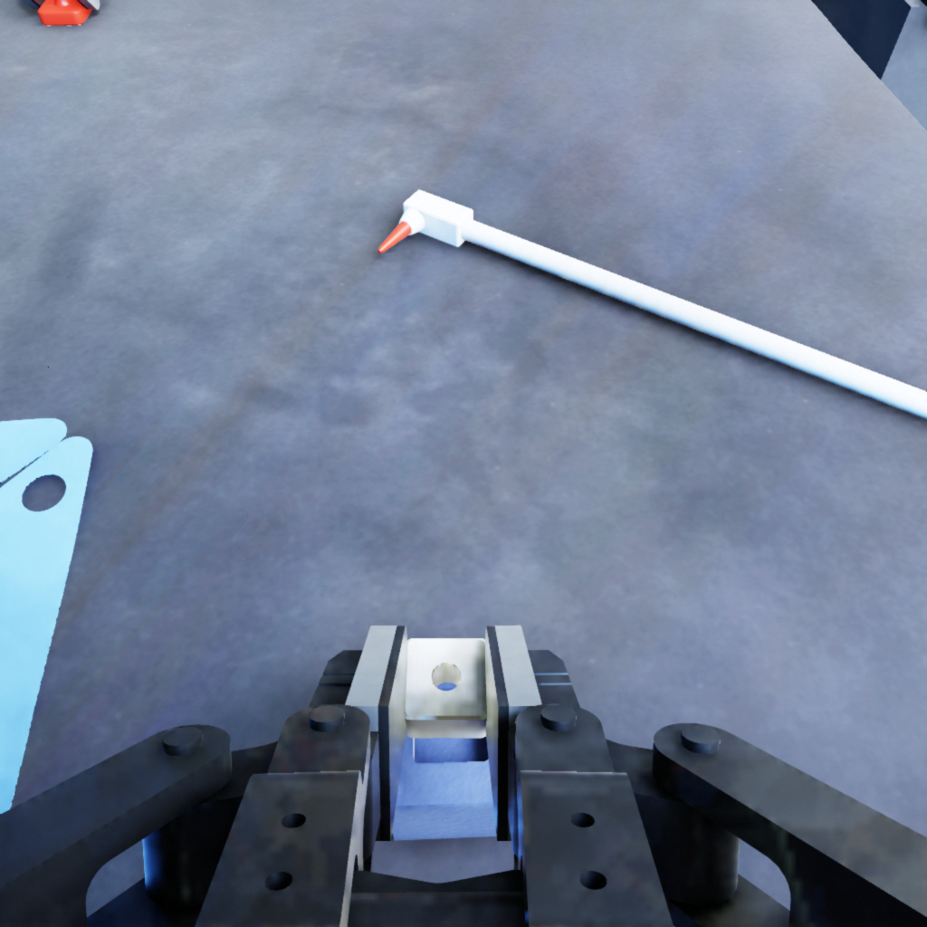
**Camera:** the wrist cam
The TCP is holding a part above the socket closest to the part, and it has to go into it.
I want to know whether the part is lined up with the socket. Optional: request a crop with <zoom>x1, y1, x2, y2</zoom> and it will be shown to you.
<zoom>380, 630, 570, 820</zoom>
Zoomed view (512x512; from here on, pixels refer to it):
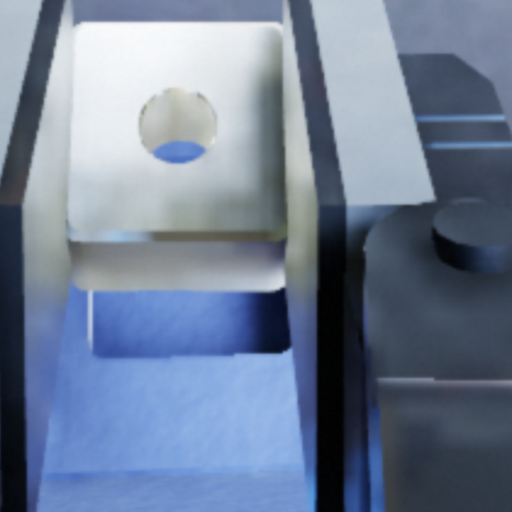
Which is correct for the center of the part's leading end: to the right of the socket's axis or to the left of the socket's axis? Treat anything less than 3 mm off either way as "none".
none
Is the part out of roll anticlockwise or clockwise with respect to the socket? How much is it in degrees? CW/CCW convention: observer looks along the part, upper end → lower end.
2° clockwise
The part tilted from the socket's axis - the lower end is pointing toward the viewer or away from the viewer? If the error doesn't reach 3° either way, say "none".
none
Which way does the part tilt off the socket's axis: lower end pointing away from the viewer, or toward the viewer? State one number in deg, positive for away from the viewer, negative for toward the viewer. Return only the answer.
1
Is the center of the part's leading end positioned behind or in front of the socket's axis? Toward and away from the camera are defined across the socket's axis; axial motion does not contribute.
in front
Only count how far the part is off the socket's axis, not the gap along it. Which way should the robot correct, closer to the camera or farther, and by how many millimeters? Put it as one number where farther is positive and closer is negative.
+3 mm
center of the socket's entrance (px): (189, 253)
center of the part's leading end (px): (180, 184)
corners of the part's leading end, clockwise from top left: (77, 82), (286, 82), (290, 293), (68, 293)
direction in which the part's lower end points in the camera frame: [0.00, 0.60, 0.80]
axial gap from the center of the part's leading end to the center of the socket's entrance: 23 mm
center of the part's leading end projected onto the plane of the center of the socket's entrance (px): (185, 287)
